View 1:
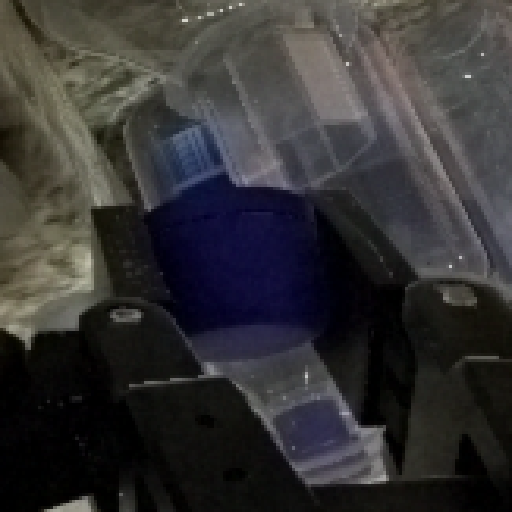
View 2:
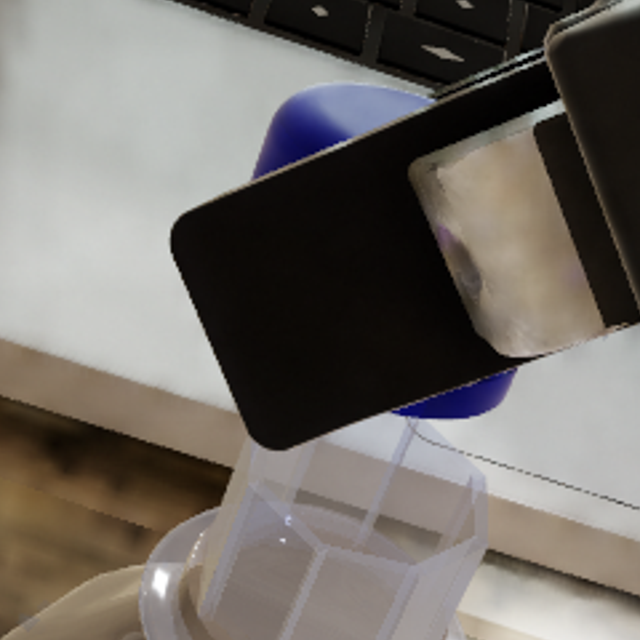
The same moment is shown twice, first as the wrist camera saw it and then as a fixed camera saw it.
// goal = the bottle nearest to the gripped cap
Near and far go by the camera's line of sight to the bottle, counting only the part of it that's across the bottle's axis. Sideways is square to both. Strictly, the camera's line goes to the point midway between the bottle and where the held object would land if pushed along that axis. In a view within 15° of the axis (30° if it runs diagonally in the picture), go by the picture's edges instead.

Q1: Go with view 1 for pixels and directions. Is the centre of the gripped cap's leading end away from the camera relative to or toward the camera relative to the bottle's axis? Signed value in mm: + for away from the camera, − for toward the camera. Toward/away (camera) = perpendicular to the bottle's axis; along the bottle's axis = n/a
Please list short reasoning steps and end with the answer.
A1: View 1: leading end at (221, 223), bottle at (304, 159)
View 2: leading end at (361, 338), bottle at (370, 480)
Let g be the gap along the axis, d the offset away from view 1's camera, and s the offset to the right in view 1
s ≈ -15.6 mm
In view 1 it looks 4.0 mm out along the axis: 0.92 g + 0.39 d + 0.02 s = 4.0
In view 2 it looks -6.1 mm across the axis (right is positive): -0.98 d + 0.17 s = -6.1
Solving: g = 3.2 mm, d = 3.5 mm
Final answer: +3.5
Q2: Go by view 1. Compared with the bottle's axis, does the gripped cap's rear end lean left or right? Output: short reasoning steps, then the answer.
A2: Leading end at (221, 223)
20 mm back along its center line: (237, 340)
If it were straight, that would be at (265, 333)
The difference has a component of 28.6 px left
At about 6.52 px/mm, that's 28.6 / 6.52 = 4.4 mm
Its rear end leans asin(4.4 / 20) = 13° that way, so its leading end points right
Final answer: left
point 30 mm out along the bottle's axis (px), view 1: (380, 331)
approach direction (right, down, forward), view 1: [-0.27, -0.89, 0.37]
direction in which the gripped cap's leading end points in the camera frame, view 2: [-0.33, 0.83, 0.45]
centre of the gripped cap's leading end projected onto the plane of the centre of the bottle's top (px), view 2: (350, 364)
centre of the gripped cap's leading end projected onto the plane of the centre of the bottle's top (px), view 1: (214, 206)
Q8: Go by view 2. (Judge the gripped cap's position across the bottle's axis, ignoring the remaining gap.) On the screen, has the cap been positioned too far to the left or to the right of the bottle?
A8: It has been positioned too far to the left.
